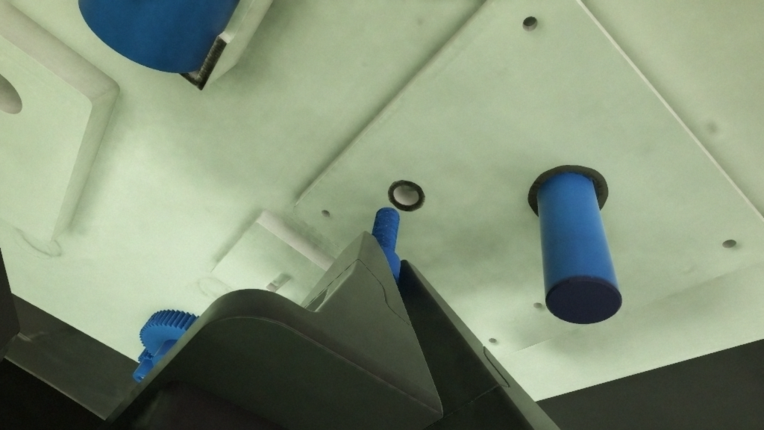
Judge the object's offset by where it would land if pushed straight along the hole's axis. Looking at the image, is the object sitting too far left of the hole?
Yes
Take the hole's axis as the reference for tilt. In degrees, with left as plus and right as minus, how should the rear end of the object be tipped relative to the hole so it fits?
+5.3°
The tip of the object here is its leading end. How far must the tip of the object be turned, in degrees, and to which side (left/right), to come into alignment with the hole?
5.3 degrees, right
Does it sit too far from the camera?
Yes.
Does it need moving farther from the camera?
No.
